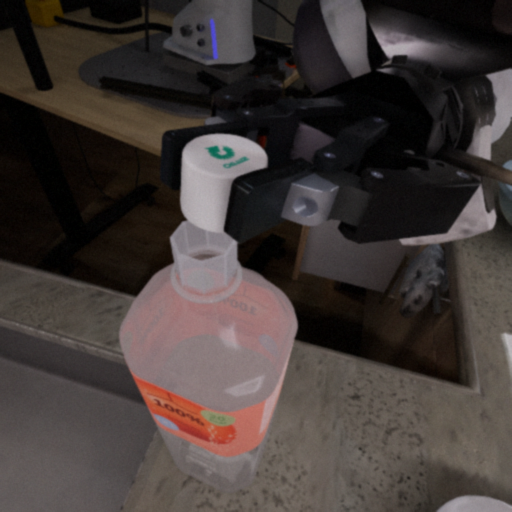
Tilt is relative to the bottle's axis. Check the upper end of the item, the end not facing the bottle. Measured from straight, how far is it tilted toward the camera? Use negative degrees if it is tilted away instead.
-1.9°

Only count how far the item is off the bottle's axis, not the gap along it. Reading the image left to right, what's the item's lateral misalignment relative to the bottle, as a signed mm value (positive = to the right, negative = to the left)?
+8.3 mm

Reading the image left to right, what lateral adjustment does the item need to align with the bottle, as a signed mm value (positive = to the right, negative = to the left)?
-8.3 mm

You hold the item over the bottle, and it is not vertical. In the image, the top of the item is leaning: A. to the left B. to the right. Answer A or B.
B

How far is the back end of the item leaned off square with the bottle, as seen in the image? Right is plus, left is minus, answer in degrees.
3.5°

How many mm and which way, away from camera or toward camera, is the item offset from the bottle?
4.6 mm away from the camera.

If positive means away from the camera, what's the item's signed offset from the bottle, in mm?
+4.6 mm

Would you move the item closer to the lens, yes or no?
Yes
